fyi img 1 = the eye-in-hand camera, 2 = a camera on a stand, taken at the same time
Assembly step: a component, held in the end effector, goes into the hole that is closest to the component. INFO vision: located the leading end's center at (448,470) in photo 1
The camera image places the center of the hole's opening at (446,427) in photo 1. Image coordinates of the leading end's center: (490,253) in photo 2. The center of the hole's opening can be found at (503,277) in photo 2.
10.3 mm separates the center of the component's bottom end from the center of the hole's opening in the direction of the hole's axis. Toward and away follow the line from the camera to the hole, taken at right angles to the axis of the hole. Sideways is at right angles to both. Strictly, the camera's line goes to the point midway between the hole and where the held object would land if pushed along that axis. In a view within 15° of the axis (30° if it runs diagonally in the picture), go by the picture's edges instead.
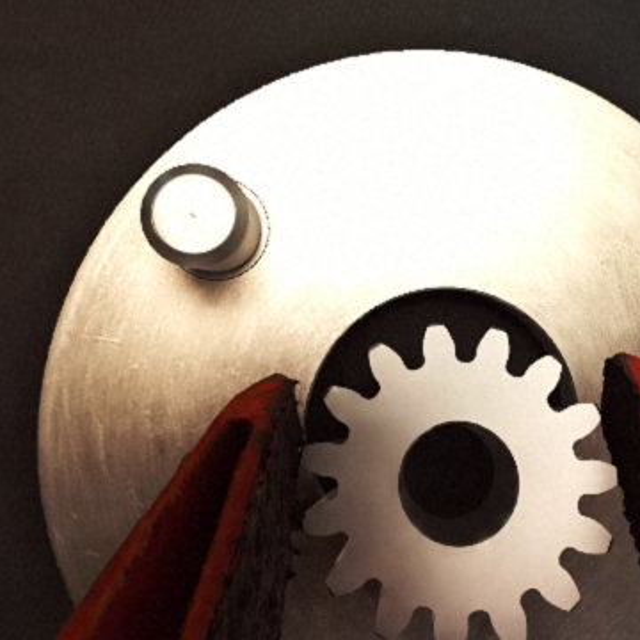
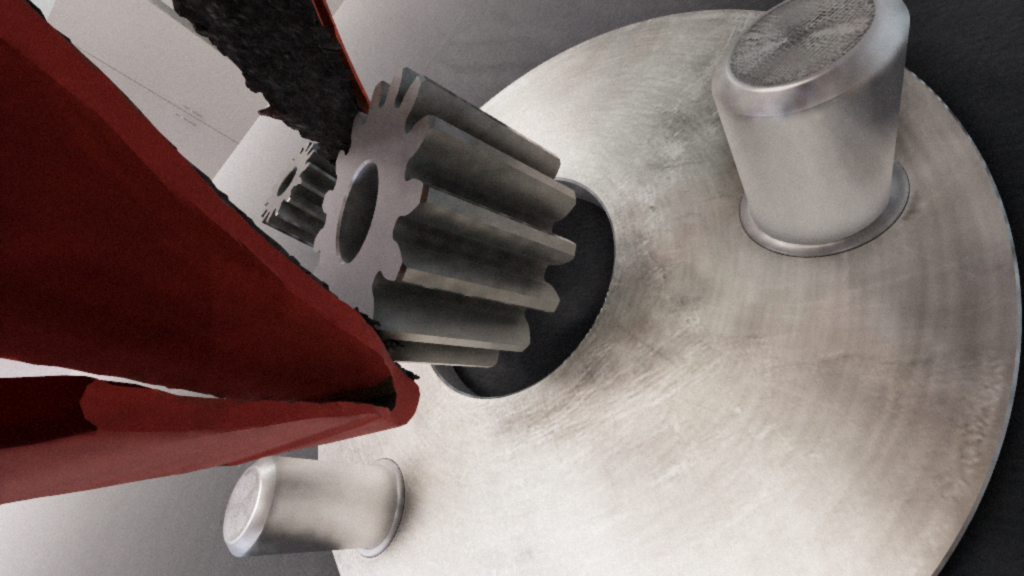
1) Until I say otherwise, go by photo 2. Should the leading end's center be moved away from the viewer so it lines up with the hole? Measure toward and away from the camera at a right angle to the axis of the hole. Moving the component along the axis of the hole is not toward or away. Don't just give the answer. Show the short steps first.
Photo 2: leading end at (490,253), hole at (503,277)
Photo 1: leading end at (448,470), hole at (446,427)
Let g be the gap along the axis, d the offset away from photo 2's camera, and s the offset downward in photo 2
s ≈ -2.6 mm
In photo 2 it looks 4.7 mm out along the axis: 0.75 g + 0.66 d + 0.01 s = 4.7
In photo 1 it looks -4.7 mm across the axis (right is positive): 1.0 d + 0.07 s = -4.7
Solving: g = 10.3 mm, d = -4.5 mm
Answer: yes
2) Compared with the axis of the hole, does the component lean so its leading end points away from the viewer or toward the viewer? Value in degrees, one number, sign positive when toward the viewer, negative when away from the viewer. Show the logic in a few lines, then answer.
If it were straight, the component would be seen about 52° from end-on
It's seen about 54° from end-on
Its rear end leans 54 - 52 = 2° away from the viewer, so its leading end points toward the viewer
Answer: 2
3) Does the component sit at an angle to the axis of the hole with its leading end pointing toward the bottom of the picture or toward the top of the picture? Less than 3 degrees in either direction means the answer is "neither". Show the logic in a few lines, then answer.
Leading end at (490,253)
20 mm back along its center line: (390,222)
If it were straight, that would be at (406,192)
The difference has a component of 33.6 px toward the bottom of the picture
At about 6.47 px/mm, that's 33.6 / 6.47 = 5.2 mm
Its rear end leans asin(5.2 / 20) = 15° that way, so its leading end points toward the top of the picture
Answer: up
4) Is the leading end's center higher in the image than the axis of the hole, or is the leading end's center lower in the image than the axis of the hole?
higher
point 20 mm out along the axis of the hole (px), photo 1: (473,455)
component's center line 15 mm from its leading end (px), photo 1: (454,477)
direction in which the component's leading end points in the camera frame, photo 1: [-0.02, 0.20, 0.98]
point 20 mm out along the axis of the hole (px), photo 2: (434,231)
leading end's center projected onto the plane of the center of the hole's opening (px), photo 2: (522,276)
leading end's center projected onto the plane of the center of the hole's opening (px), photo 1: (436,455)
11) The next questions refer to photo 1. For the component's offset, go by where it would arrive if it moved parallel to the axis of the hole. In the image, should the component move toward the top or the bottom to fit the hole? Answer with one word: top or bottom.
top
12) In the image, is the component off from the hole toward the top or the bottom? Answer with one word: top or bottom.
bottom
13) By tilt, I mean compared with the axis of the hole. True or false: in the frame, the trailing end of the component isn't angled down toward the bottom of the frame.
True
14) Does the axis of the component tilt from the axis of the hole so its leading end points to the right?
yes
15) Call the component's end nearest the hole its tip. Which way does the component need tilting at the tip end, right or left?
Left
